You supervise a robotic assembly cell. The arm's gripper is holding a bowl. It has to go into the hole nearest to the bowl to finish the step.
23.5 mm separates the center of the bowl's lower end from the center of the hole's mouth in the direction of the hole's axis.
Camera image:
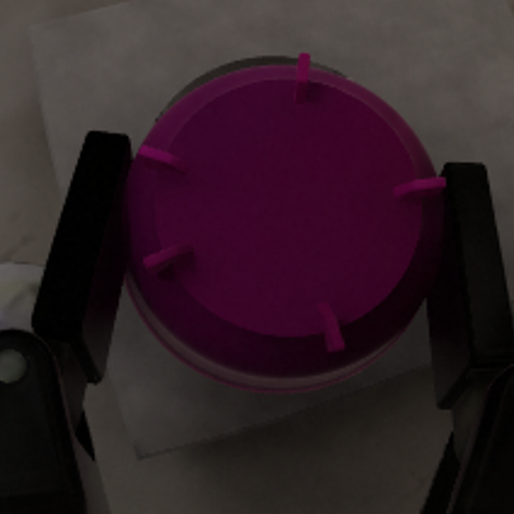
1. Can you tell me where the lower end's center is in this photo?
x=277, y=236
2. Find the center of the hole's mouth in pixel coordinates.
x=277, y=185
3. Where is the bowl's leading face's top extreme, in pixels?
x=279, y=90
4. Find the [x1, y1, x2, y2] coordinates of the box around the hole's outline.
[136, 56, 415, 326]
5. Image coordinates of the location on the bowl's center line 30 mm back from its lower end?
x=289, y=205
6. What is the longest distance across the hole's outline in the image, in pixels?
280 px
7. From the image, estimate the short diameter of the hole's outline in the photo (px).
268 px
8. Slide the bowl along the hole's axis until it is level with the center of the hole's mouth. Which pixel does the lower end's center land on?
x=269, y=250
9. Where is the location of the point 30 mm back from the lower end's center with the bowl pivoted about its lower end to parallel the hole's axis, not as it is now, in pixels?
x=292, y=209
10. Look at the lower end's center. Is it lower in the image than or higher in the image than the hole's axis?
lower
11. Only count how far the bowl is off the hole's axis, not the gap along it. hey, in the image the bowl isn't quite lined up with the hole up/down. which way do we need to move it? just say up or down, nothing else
up
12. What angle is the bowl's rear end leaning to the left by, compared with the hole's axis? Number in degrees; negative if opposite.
1
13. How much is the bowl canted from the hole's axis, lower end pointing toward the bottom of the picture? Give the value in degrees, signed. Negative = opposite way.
1
